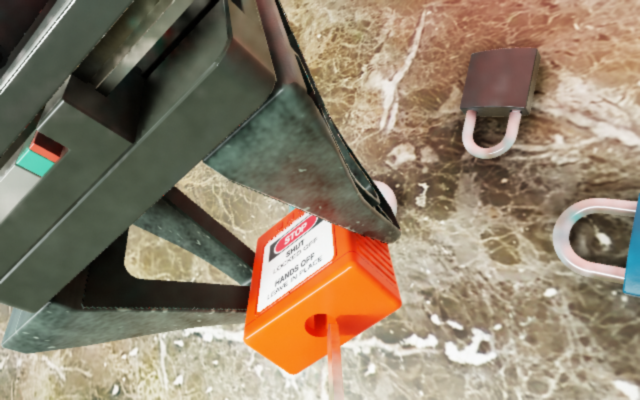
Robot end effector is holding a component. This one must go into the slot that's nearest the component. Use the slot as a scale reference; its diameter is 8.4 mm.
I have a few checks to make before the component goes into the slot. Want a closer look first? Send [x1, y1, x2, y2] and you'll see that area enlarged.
[260, 250, 410, 400]
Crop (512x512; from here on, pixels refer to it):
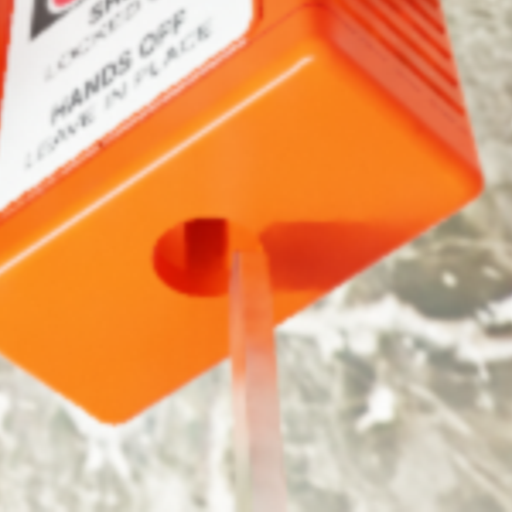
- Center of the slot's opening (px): (207, 257)
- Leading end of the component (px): (246, 262)
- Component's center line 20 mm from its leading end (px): (259, 483)
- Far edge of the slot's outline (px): (210, 297)
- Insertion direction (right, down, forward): [-0.03, -0.52, 0.85]
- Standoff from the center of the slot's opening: 0.11 cm
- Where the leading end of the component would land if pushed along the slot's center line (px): (245, 251)
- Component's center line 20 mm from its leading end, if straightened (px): (262, 498)
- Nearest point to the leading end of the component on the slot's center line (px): (208, 268)
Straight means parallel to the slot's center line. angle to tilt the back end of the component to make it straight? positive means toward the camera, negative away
-4.0°
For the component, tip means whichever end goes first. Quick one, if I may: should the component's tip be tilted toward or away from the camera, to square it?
Toward
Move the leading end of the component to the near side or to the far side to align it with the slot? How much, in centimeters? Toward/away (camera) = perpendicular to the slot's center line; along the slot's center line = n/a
Far side, 0.04 cm
